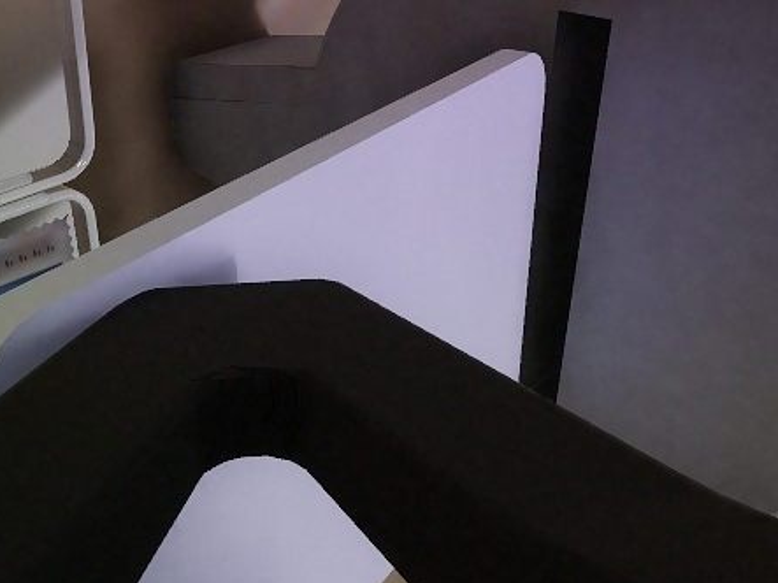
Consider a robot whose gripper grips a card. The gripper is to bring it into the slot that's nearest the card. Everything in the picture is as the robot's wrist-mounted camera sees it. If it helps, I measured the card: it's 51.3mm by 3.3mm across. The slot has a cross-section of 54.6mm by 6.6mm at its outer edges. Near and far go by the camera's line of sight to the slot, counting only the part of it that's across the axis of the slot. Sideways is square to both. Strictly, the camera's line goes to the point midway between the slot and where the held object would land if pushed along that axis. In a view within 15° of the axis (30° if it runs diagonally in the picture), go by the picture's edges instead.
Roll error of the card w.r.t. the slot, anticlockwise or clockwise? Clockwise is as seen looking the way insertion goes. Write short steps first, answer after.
Across its leading end, its midline runs from (504, 251) to (529, 257)
Matched to the slot, that would run from (504, 251) to (529, 258)
So it's rolled about 2° anticlockwise
=> Anticlockwise
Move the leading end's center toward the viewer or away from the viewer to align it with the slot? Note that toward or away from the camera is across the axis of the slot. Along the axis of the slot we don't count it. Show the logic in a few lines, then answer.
Leading end at (517, 254), slot at (555, 240)
Gap along the axis ≈ 5.2 mm
Pushed straight in, it lands at (539, 240)
Its miss has a component of 14.0 px away from the viewer
Scale that way ≈ 6.59 px/mm
Offset = 14.0 / 6.59 = 2.1 mm
=> Toward
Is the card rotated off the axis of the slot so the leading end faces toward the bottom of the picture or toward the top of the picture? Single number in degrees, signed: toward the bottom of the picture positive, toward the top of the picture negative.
-5
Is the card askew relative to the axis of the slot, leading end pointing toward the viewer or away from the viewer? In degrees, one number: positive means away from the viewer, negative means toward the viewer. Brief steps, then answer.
Leading end at (517, 254)
50 mm back along its center line: (267, 469)
If it were straight, that would be at (217, 446)
The difference has a component of 25.8 px toward the viewer
At about 6.17 px/mm, that's 25.8 / 6.17 = 4.2 mm
Its rear end leans asin(4.2 / 50) = 5° that way, so its leading end points away from the viewer
=> +5
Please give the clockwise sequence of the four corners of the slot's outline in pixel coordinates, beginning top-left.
(558, 9), (612, 19), (552, 427), (511, 408)
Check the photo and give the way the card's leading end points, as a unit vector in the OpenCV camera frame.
[0.55, -0.43, 0.72]
